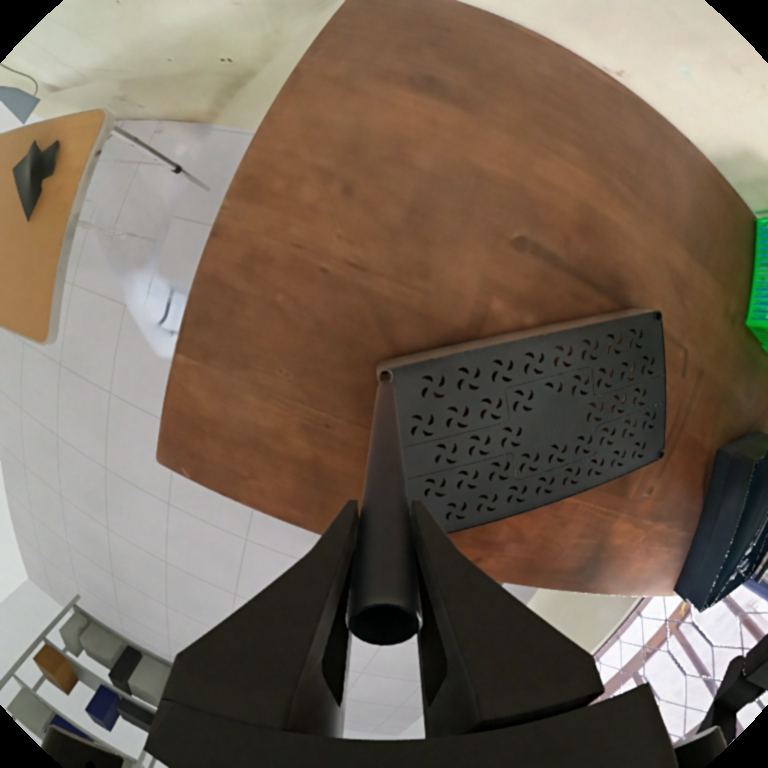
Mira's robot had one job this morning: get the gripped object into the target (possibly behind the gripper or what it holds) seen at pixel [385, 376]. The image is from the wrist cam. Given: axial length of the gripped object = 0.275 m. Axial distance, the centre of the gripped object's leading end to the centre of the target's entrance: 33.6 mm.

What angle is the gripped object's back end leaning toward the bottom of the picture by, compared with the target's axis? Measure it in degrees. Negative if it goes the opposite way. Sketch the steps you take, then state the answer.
Leading end at (385, 386)
50 mm back along its center line: (385, 397)
If it were straight, that would be at (387, 398)
The difference has a component of 0.6 px toward the top of the picture
At about 1.2 px/mm, that's 0.6 / 1.2 = 0.5 mm
Its back end leans asin(0.5 / 50) = 1° that way, so its leading end points toward the bottom of the picture
Answer: -1
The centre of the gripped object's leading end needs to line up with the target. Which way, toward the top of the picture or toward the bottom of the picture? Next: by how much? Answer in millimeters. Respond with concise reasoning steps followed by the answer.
Leading end at (385, 386), target at (385, 376)
Gap along the axis ≈ 33.6 mm
Pushed straight in, it lands at (385, 380)
Its miss has a component of 4.0 px toward the bottom of the picture
Scale that way ≈ 0.94 px/mm
Offset = 4.0 / 0.94 = 4.3 mm
Answer: Up, 4.3 mm
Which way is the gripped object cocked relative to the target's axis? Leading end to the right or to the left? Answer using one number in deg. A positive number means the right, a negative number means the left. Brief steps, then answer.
Leading end at (385, 386)
50 mm back along its center line: (385, 397)
If it were straight, that would be at (387, 398)
The difference has a component of 1.5 px to the left
At about 1.23 px/mm, that's 1.5 / 1.23 = 1.2 mm
Its back end leans asin(1.2 / 50) = 1° that way, so its leading end points to the right
Answer: +1
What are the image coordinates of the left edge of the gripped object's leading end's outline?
(379, 386)
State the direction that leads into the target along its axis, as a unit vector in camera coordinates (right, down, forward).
[-0.02, -0.18, 0.98]
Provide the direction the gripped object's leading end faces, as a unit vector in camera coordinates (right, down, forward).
[0.01, -0.17, 0.99]
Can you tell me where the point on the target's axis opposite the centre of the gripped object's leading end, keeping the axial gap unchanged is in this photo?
(385, 382)
